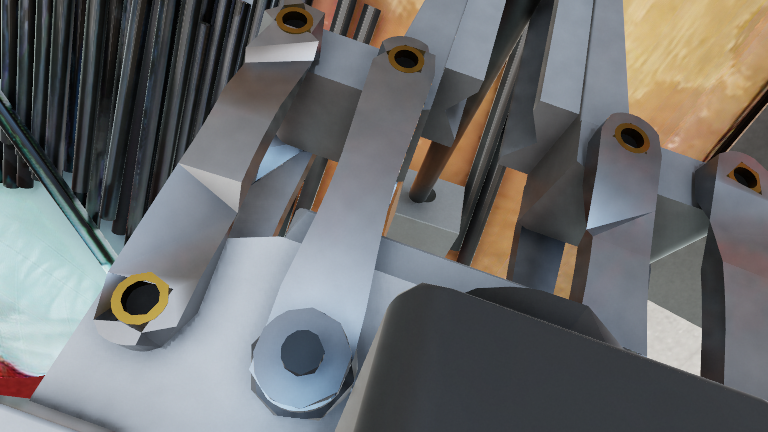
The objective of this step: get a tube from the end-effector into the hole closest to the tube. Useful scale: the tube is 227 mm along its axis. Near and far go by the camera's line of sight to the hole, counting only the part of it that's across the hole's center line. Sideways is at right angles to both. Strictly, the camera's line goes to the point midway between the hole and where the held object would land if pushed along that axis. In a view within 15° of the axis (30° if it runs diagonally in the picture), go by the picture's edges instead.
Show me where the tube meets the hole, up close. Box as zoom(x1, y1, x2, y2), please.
zoom(360, 140, 460, 240)
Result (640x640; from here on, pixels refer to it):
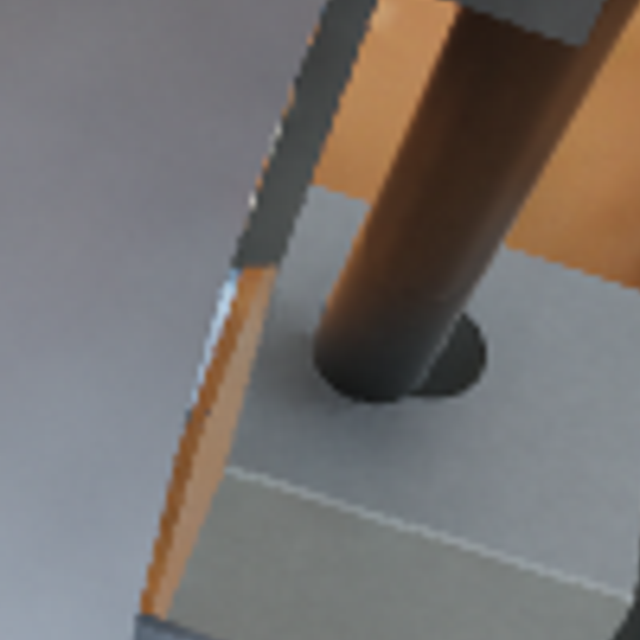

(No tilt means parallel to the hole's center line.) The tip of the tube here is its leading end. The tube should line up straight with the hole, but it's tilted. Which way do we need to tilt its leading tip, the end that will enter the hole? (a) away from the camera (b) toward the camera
b

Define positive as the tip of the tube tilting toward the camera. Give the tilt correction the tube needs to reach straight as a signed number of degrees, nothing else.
22

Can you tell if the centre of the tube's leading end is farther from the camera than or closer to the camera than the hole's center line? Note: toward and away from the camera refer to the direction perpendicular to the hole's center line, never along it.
Closer

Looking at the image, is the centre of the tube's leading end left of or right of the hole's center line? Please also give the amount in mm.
Left, 2 mm

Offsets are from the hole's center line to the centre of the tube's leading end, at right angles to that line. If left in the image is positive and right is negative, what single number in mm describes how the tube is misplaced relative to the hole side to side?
+2 mm
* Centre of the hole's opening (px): (404, 336)
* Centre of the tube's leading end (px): (369, 354)
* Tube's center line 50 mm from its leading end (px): (479, 137)
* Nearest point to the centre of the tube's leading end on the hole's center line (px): (417, 307)
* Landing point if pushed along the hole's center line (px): (357, 382)
